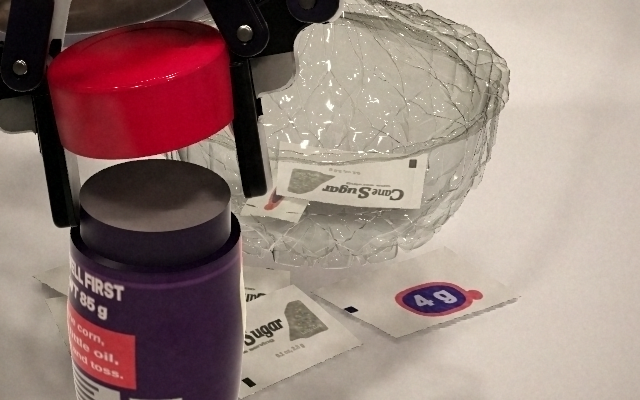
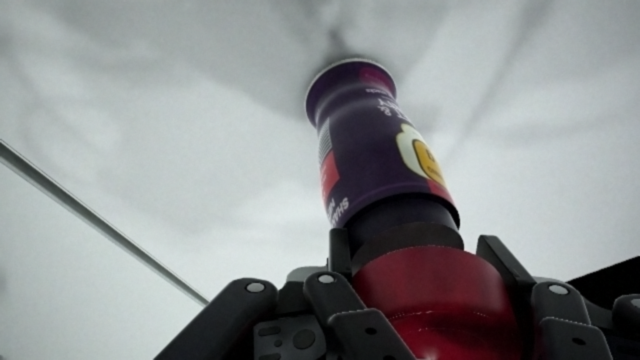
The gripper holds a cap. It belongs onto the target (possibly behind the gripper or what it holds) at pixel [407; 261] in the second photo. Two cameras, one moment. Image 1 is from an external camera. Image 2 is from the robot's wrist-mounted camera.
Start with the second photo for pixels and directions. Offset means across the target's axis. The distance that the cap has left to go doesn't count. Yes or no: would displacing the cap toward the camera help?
No
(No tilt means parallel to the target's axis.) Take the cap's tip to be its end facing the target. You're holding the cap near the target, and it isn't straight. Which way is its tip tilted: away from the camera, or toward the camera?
away
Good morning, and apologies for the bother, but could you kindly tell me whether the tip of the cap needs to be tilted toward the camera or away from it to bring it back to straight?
Toward
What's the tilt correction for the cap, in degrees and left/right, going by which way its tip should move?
8° left
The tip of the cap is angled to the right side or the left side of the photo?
It is angled to the right side.
